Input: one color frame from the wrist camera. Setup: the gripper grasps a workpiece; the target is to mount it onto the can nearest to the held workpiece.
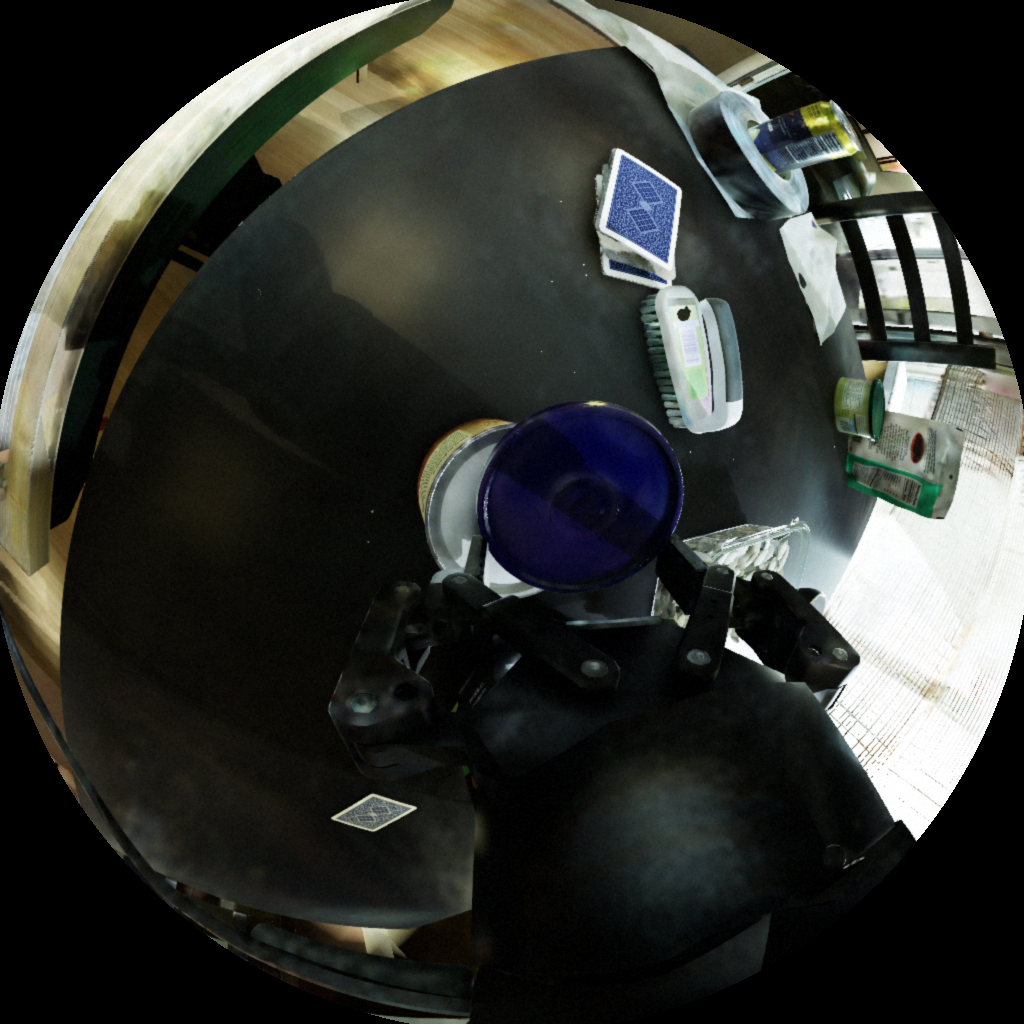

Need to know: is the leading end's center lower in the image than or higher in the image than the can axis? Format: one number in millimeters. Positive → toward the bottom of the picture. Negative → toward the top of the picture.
-9.9
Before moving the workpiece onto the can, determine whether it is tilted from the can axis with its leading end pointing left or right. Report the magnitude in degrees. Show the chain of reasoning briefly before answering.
Leading end at [582, 504]
10 mm back along its center line: [586, 516]
If it were straight, that would be at [594, 511]
The difference has a component of 6.6 px left
At about 2.13 px/mm, that's 6.6 / 2.13 = 3.1 mm
Its rear end leans asin(3.1 / 10) = 18° that way, so its leading end points right
Final answer: right, 18°
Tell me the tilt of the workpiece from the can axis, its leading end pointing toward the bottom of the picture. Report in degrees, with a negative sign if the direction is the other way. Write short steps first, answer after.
Leading end at [582, 504]
10 mm back along its center line: [586, 516]
If it were straight, that would be at [594, 511]
The difference has a component of 4.6 px toward the bottom of the picture
At about 2.38 px/mm, that's 4.6 / 2.38 = 1.9 mm
Its rear end leans asin(1.9 / 10) = 11° that way, so its leading end points toward the top of the picture
Final answer: -11
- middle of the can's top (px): [520, 518]
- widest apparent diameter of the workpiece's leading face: 206 px
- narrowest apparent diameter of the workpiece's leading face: 181 px
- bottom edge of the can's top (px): [519, 599]
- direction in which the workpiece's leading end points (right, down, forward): [-0.01, -0.48, 0.88]
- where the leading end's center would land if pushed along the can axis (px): [561, 493]
